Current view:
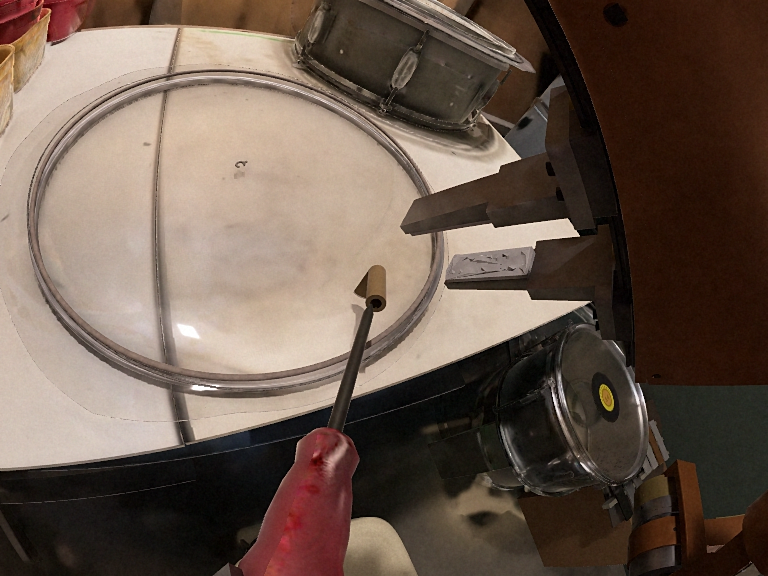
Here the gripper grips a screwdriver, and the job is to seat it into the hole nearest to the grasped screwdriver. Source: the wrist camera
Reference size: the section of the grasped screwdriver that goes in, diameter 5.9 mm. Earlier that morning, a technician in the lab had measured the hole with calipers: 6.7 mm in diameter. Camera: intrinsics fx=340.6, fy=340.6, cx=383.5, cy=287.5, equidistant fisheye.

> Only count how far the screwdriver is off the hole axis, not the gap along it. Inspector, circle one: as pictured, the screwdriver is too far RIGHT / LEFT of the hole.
Left

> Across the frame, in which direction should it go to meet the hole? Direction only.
right

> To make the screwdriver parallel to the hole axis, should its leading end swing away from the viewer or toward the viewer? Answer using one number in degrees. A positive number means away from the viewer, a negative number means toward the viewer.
0.8

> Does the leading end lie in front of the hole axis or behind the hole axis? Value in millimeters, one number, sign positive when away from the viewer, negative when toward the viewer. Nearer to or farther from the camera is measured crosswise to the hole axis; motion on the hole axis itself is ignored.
-1
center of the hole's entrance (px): [375, 303]
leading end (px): [370, 304]
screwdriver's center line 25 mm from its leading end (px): [363, 330]
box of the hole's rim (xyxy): [370, 298, 381, 308]
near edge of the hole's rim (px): [376, 298]
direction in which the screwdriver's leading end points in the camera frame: [0.12, -0.49, 0.87]
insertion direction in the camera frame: [0.00, -0.48, 0.87]
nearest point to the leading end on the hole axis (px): [375, 306]
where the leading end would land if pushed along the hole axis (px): [371, 302]
